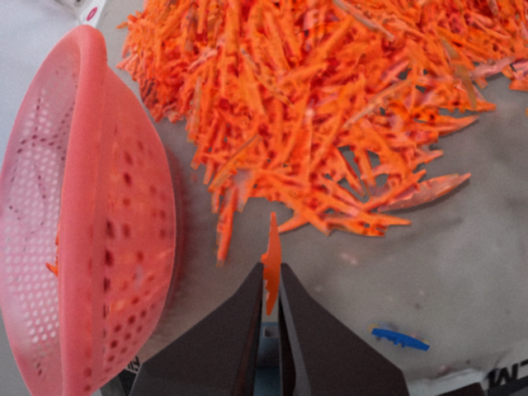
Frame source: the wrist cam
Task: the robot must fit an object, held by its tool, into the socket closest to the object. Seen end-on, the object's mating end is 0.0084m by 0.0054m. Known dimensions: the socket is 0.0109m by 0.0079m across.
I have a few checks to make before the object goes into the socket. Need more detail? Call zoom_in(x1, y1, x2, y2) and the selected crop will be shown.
zoom_in(220, 250, 330, 360)
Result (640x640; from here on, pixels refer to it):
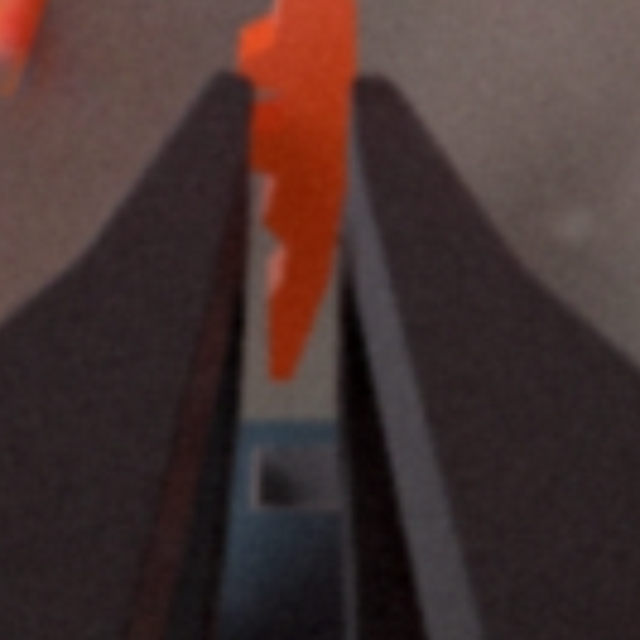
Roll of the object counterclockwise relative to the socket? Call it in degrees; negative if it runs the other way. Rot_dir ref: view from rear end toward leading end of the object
1
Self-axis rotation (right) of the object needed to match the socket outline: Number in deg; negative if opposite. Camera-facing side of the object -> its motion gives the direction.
-1
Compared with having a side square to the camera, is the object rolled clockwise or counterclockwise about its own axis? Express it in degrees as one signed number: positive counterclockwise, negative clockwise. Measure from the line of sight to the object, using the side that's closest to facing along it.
2
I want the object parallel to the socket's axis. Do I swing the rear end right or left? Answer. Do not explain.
left
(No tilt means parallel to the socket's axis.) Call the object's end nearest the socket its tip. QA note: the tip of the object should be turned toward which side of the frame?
Right
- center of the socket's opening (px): (321, 477)
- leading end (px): (281, 361)
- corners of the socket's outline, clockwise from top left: (258, 448), (384, 447), (388, 506), (255, 507)
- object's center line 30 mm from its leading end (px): (305, 29)
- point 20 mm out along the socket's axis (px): (321, 287)
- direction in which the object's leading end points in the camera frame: [-0.05, 0.98, 0.22]
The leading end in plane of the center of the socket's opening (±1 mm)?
no
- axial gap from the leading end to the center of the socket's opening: 13 mm
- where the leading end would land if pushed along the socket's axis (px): (283, 477)
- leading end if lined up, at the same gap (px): (321, 361)
